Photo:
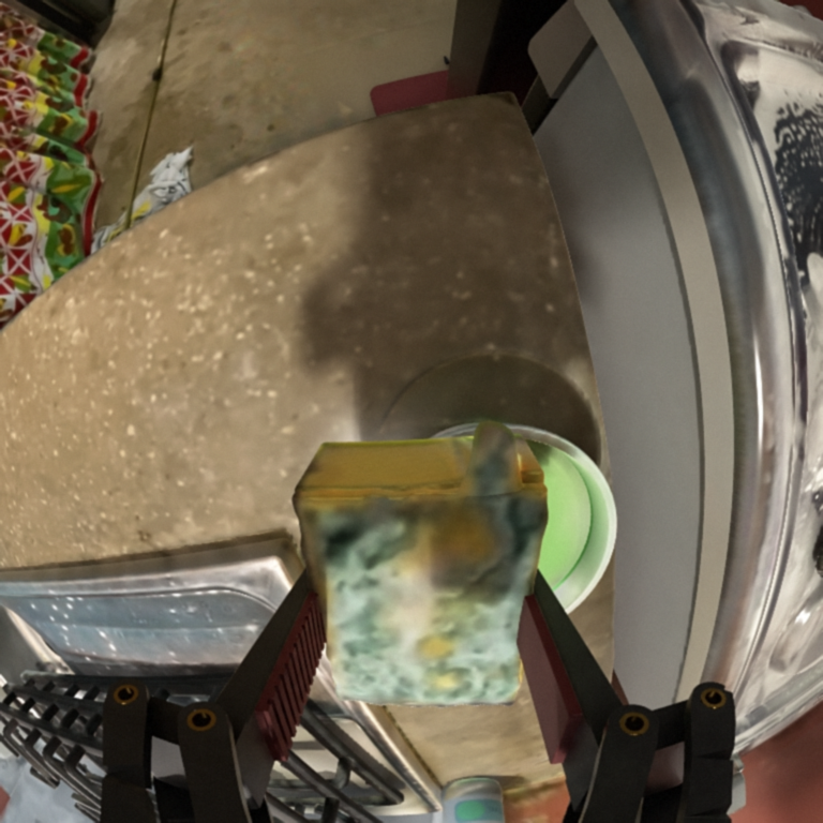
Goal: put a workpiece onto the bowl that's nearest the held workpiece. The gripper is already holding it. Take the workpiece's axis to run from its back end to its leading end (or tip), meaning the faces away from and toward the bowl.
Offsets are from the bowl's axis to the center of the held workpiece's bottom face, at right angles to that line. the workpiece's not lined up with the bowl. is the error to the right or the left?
to the left
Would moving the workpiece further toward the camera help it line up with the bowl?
No
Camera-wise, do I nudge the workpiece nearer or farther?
farther
